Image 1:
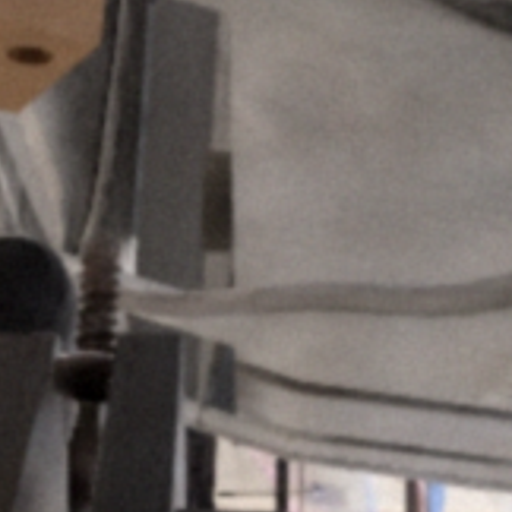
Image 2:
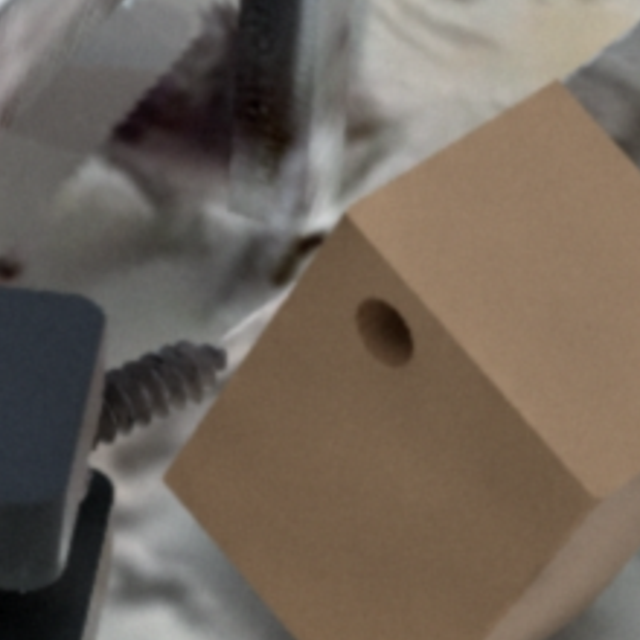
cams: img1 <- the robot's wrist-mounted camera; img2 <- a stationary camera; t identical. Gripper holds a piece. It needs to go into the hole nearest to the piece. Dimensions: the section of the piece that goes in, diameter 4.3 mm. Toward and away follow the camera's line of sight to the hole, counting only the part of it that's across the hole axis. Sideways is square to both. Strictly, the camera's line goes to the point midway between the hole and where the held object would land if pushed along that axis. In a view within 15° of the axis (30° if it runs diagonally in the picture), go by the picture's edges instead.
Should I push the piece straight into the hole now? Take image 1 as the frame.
No. Tilt the piece's back end 8° away from the camera, pivoting on its leading end. Move the piece 9.9 mm left and 1.3 mm towards the camera. Then slide it straight in.
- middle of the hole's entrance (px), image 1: (29, 55)
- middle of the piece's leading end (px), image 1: (103, 235)
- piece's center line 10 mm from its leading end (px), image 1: (95, 327)
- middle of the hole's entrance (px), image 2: (384, 332)
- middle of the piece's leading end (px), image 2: (222, 356)
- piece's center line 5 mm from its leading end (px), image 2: (161, 384)
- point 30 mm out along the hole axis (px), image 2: (70, 533)
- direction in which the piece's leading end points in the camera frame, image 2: [0.79, -0.33, 0.51]
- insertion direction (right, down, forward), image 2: [0.70, -0.41, 0.58]
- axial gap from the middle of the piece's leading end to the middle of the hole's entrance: 18.8 mm
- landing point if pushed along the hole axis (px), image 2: (418, 233)
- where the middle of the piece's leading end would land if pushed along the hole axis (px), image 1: (118, 68)
